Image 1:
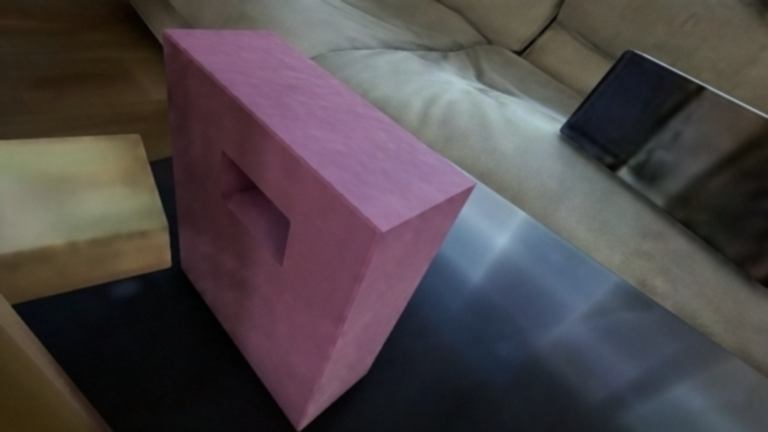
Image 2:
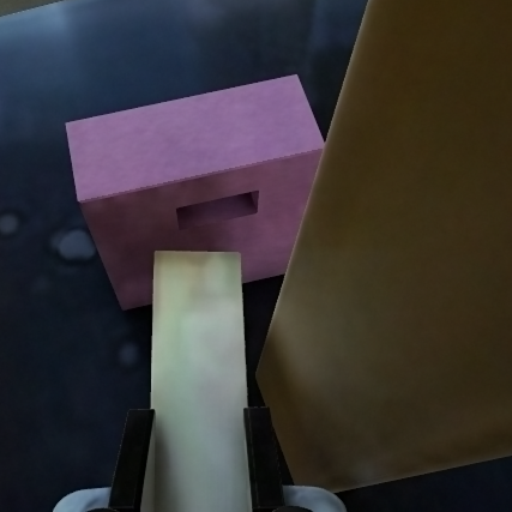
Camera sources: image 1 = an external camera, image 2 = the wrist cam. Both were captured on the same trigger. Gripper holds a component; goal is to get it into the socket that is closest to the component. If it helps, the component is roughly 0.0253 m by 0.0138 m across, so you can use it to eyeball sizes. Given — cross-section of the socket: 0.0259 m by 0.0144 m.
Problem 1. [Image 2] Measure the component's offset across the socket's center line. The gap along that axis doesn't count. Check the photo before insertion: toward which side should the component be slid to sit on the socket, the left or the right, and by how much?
The right, 10.5 mm
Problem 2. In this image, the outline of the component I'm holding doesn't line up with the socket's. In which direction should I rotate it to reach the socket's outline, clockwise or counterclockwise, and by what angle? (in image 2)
Counterclockwise, 6°.
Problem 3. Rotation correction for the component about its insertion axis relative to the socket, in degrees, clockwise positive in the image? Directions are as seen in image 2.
-6
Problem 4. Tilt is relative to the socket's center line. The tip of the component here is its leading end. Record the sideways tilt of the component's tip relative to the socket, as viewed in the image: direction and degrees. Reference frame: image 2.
Right, 12°
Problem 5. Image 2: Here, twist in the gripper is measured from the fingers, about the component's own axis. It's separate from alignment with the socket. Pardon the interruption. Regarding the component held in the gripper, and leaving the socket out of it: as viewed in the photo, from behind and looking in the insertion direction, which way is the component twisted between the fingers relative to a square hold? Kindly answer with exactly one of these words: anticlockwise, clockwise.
clockwise
